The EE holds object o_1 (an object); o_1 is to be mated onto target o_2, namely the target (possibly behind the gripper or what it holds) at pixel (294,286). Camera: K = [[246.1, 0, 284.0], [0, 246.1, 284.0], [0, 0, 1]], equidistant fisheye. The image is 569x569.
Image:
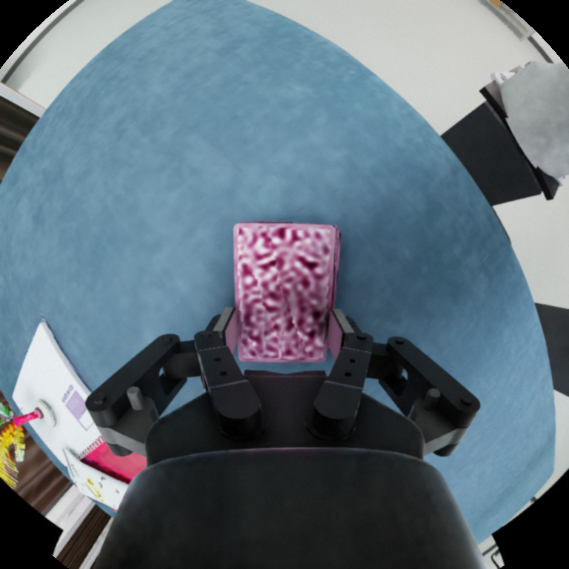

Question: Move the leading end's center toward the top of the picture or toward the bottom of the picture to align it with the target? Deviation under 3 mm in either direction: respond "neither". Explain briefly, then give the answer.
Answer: Leading end at [284, 295], target at [294, 286]
Gap along the axis ≈ 17.6 mm
Pushed straight on, it lands at [284, 292]
Its miss has a component of 5.4 px toward the bottom of the picture
Scale that way ≈ 1.42 px/mm
Offset = 5.4 / 1.42 = 3.8 mm
So: up
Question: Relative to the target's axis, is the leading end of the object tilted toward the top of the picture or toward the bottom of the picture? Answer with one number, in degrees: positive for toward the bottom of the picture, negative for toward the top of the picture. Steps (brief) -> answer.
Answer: Leading end at [284, 295]
10 mm back along its center line: [285, 299]
If it were straight, that would be at [285, 297]
The difference has a component of 2.7 px toward the bottom of the picture
At about 1.68 px/mm, that's 2.7 / 1.68 = 1.6 mm
Its tail end leans asin(1.6 / 10) = 9° that way, so its leading end points toward the top of the picture
So: -9
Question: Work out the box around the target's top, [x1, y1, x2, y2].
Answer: [249, 220, 339, 349]
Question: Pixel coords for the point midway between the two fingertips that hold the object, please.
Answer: [283, 323]
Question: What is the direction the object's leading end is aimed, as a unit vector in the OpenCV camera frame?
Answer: [-0.02, -0.24, 0.97]
